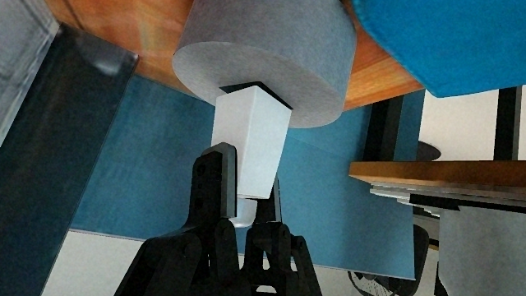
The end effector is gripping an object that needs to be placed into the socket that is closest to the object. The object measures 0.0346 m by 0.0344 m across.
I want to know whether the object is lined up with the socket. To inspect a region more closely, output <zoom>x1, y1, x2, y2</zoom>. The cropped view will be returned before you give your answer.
<zoom>130, 0, 380, 250</zoom>
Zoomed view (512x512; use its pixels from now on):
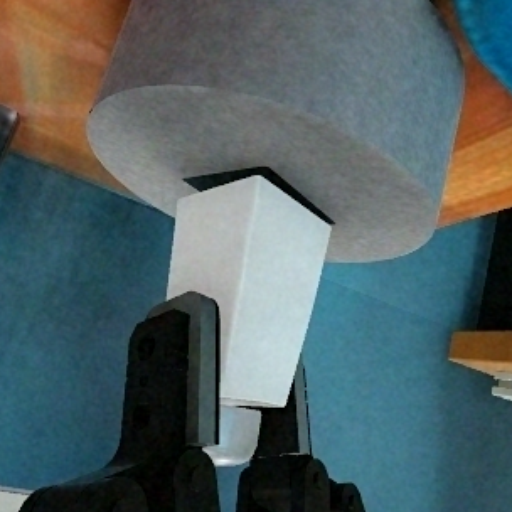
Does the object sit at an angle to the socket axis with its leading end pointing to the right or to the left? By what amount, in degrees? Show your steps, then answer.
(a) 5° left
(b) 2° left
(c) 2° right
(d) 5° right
Leading end at (255, 212)
50 mm back along its center line: (225, 376)
If it were straight, that would be at (209, 373)
The difference has a component of 16.8 px to the right
At about 3.56 px/mm, that's 16.8 / 3.56 = 4.7 mm
Its back end leans asin(4.7 / 50) = 5° that way, so its leading end points to the left
=> a
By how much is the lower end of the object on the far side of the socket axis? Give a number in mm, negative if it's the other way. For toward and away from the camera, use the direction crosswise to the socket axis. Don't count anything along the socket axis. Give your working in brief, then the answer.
Leading end at (255, 212), socket at (259, 201)
Gap along the axis ≈ 3.7 mm
Pushed straight in, it lands at (258, 201)
Its miss has a component of 0.2 px nearer to the camera
Scale that way ≈ 1.23 px/mm
Offset = 0.2 / 1.23 = 0.2 mm
=> -0.2
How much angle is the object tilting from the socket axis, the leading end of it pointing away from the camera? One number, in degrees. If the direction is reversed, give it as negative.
4
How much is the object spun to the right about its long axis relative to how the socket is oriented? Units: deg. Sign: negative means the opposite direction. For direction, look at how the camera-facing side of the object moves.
-2
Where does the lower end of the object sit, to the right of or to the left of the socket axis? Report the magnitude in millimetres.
left, 0.5 mm
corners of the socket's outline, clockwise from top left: (180, 178), (266, 165), (338, 224), (254, 227)
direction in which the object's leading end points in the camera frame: [0.15, -0.96, 0.24]
